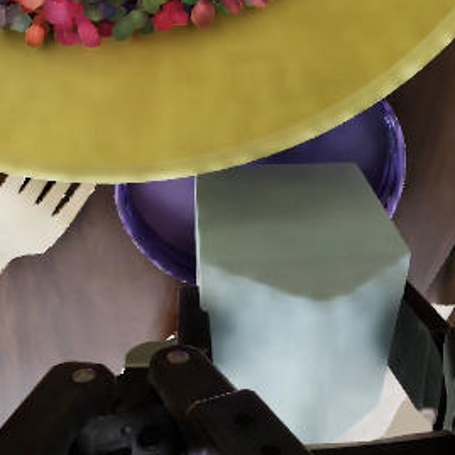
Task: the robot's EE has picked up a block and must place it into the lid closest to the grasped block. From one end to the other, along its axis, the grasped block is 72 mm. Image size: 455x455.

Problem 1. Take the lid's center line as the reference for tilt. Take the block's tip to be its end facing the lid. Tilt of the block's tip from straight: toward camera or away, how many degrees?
Away, 7.2°
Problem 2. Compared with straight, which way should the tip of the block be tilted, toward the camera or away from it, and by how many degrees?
Toward the camera, 7.2°
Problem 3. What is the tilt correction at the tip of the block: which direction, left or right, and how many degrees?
Right, 2.2°
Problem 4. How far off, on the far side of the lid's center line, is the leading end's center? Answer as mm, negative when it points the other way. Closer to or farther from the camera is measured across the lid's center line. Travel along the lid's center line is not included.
+16.6
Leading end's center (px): [273, 235]
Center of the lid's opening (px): [262, 186]
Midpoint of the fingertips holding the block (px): [290, 308]
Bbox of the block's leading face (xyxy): [193, 161, 356, 302]
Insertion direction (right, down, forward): [-0.03, -0.60, 0.80]
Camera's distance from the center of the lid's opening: 19.7 cm
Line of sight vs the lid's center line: 33.6°
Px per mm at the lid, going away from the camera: 2.6
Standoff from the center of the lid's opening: 4.5 mm
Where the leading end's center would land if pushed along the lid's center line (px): [271, 227]
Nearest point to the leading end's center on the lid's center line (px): [264, 194]
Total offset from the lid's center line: 16.6 mm
